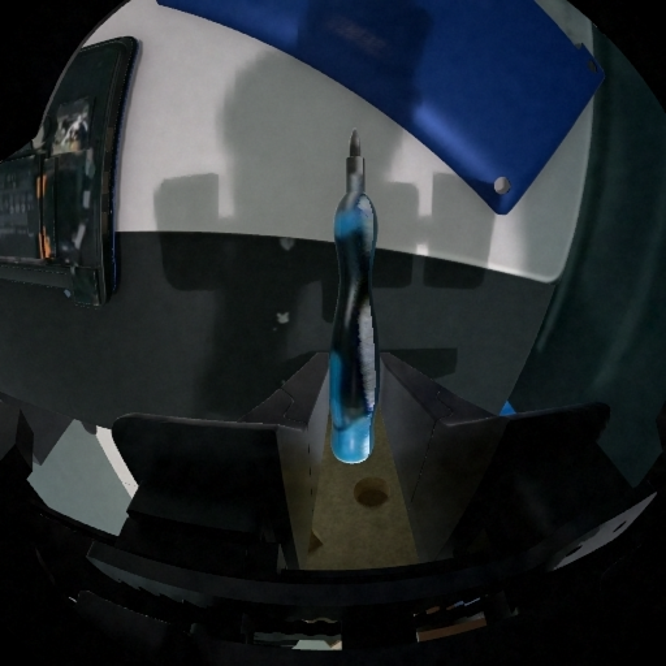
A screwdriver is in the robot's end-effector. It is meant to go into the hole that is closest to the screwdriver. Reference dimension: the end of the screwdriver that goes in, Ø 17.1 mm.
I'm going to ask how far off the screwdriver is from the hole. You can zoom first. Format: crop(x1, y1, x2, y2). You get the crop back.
crop(180, 300, 470, 590)
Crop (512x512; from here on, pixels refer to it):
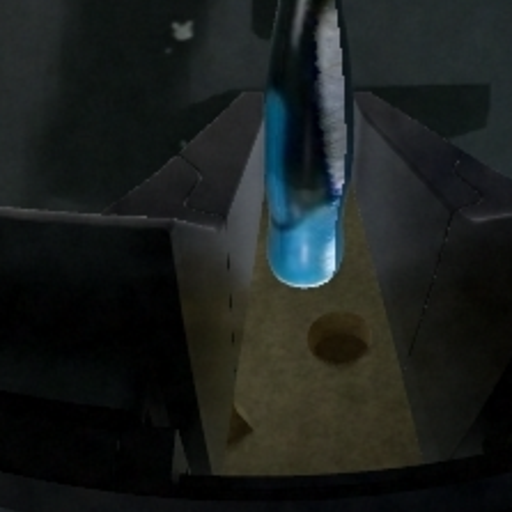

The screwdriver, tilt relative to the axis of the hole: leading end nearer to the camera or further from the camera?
nearer

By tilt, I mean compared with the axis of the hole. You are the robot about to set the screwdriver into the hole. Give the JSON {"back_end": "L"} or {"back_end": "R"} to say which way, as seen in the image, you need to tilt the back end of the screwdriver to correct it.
{"back_end": "L"}

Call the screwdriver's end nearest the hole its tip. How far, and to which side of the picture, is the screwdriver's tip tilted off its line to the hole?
7.5° to the left

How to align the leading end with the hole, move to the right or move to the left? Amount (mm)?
right, 7 mm

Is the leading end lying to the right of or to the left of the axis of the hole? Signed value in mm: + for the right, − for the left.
-7

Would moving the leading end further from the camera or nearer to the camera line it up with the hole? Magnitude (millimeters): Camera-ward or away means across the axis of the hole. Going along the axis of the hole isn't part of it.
0 mm

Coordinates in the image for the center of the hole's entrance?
[339, 337]

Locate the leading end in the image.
[304, 272]

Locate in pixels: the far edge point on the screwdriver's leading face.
[301, 253]

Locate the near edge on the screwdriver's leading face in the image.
[306, 292]

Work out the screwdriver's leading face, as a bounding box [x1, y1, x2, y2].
[273, 253, 334, 292]

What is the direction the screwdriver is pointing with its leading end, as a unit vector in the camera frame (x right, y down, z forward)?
[0.00, 0.96, 0.28]

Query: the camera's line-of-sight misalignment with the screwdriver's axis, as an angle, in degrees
50.7 degrees

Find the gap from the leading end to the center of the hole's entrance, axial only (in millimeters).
31 mm

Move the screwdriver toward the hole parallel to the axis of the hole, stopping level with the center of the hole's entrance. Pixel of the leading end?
[313, 338]

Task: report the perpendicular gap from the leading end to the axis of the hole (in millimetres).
7 mm
